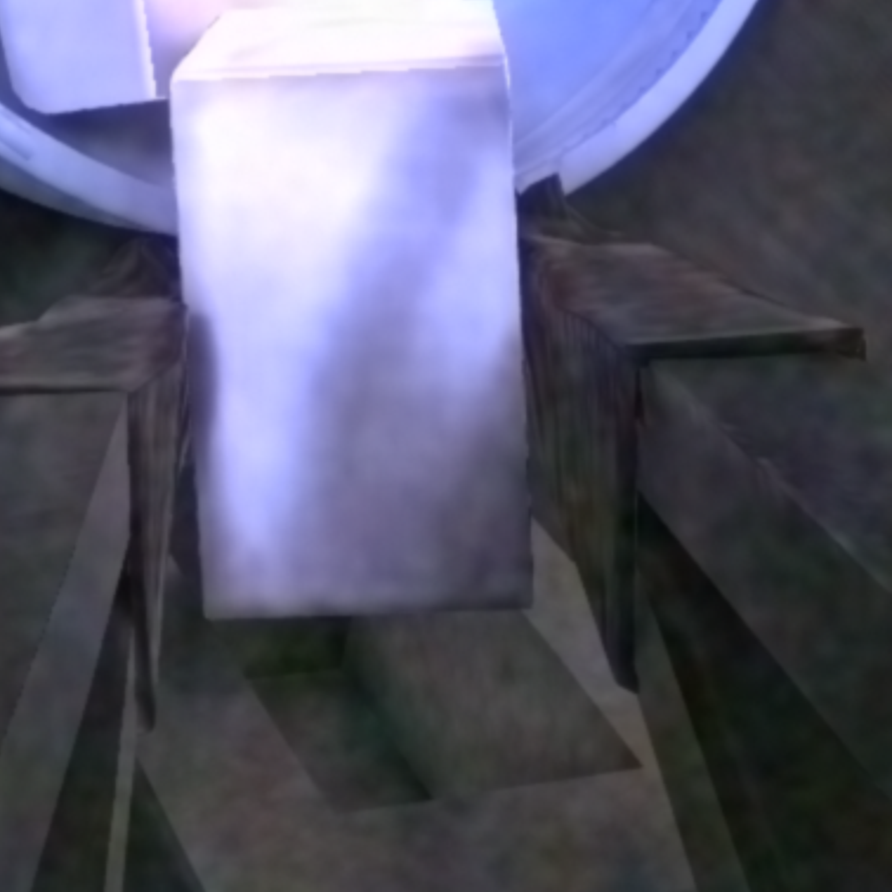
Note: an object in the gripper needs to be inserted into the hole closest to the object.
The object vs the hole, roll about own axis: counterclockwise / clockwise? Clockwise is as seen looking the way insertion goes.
clockwise
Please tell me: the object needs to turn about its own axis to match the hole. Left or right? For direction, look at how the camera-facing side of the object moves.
right
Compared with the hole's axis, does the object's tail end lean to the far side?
yes
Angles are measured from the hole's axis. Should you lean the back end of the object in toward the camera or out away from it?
toward
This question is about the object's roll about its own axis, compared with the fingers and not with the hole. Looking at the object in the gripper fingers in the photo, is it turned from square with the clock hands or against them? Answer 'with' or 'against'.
with
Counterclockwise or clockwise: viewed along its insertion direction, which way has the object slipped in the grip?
It has slipped clockwise in the grip.
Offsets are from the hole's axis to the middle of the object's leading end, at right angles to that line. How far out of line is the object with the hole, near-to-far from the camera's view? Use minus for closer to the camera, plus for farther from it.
+1.6 mm
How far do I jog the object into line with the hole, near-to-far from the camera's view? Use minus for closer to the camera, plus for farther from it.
-1.6 mm
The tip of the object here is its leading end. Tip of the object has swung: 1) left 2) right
2
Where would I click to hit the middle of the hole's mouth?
(364, 607)
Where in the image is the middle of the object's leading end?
(376, 520)
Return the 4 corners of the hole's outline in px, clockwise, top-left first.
(119, 470), (391, 451), (649, 766), (328, 815)
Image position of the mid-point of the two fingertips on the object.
(341, 263)
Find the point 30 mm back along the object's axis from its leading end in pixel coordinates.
(353, 125)
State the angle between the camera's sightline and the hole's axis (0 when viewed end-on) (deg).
56.9 deg
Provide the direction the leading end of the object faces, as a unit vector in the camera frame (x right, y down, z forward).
[0.06, 0.99, 0.12]
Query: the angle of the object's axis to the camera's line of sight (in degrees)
69.9 deg
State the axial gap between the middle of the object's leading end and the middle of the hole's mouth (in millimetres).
6.4 mm
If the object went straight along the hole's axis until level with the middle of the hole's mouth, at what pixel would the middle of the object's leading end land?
(360, 593)
